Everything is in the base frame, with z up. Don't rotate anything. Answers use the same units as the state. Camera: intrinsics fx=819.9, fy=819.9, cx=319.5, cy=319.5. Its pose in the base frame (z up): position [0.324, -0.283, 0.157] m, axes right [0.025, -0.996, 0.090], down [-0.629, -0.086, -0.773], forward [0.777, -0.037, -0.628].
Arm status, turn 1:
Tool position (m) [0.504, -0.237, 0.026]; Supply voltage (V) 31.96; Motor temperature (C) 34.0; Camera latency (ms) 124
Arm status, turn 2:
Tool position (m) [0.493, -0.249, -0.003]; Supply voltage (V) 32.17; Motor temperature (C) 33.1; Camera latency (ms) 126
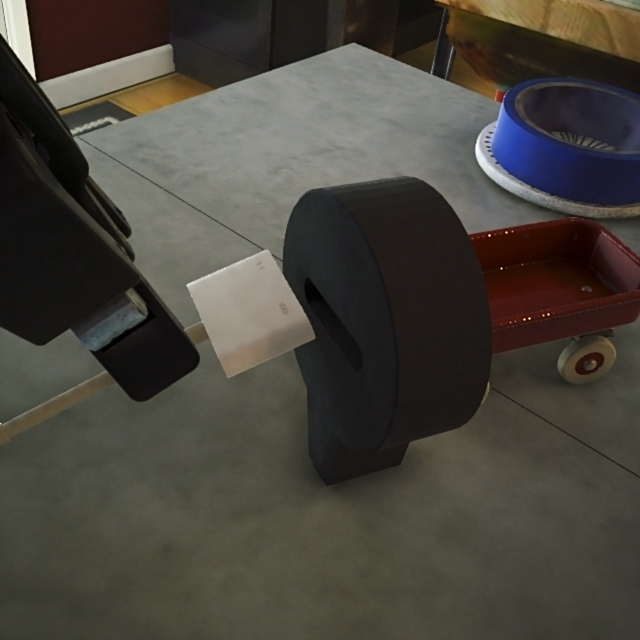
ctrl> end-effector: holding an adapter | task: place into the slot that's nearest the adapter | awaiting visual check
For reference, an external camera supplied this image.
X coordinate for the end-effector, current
0.493
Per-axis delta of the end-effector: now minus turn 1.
[-0.011, -0.012, -0.029]
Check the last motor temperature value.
33.1 C
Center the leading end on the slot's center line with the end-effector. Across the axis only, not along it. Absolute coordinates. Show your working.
Now at [0.493, -0.249, -0.003]
Move by [-0.013, -0.006, -0.002]
x: 0.493 - 0.013 = 0.480
y: -0.249 - 0.006 = -0.255
z: -0.003 - 0.002 = -0.005
Answer: [0.480, -0.255, -0.005]
